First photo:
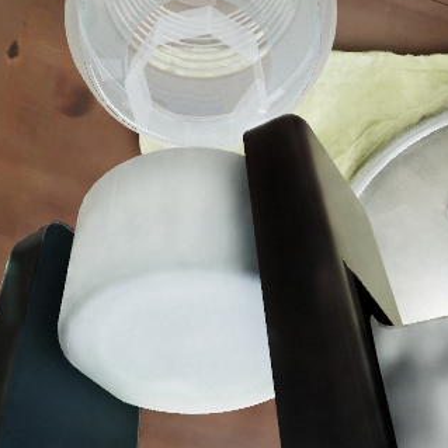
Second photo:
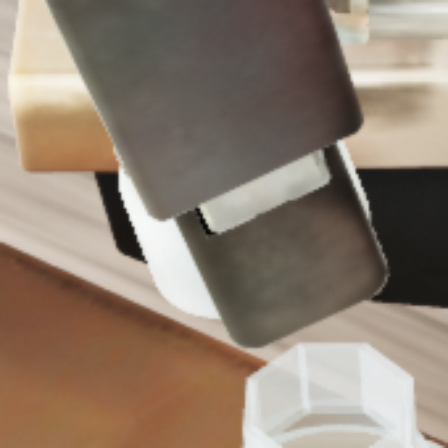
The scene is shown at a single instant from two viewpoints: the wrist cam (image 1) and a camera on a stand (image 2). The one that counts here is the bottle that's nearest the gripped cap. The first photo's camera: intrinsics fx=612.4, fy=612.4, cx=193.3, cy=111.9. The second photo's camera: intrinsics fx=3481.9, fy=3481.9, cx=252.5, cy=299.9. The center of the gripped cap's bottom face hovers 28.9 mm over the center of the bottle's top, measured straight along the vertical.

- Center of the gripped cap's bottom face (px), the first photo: (193, 233)
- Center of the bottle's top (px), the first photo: (197, 94)
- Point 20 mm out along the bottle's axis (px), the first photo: (195, 149)
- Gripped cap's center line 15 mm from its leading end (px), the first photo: (191, 336)
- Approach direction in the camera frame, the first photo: [0.02, -0.40, 0.92]
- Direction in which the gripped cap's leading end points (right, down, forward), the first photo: [0.01, -0.60, 0.80]
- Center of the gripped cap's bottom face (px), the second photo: (261, 241)
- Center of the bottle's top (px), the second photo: (329, 403)
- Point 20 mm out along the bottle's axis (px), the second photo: (321, 299)
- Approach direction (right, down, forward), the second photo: [0.07, 0.71, 0.70]
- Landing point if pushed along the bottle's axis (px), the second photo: (275, 393)
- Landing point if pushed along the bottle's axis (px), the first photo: (196, 136)

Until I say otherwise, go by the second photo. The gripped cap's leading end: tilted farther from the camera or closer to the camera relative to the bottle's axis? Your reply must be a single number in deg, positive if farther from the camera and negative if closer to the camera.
-4

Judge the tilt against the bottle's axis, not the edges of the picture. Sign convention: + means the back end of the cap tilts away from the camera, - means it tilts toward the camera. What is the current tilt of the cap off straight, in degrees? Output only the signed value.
+4

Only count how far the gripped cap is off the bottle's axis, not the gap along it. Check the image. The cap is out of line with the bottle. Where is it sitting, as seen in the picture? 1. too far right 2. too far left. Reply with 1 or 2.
2

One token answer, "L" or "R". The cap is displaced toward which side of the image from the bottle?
L

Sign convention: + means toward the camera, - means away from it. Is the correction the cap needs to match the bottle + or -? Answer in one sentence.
The correction is +.

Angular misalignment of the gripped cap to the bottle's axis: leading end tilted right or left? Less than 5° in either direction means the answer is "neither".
Right

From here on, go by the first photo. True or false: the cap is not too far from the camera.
False

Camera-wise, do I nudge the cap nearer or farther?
nearer

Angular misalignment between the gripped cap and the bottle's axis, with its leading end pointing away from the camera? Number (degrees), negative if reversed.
-13

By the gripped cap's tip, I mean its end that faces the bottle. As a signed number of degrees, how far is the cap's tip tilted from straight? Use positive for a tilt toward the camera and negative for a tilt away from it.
+13°
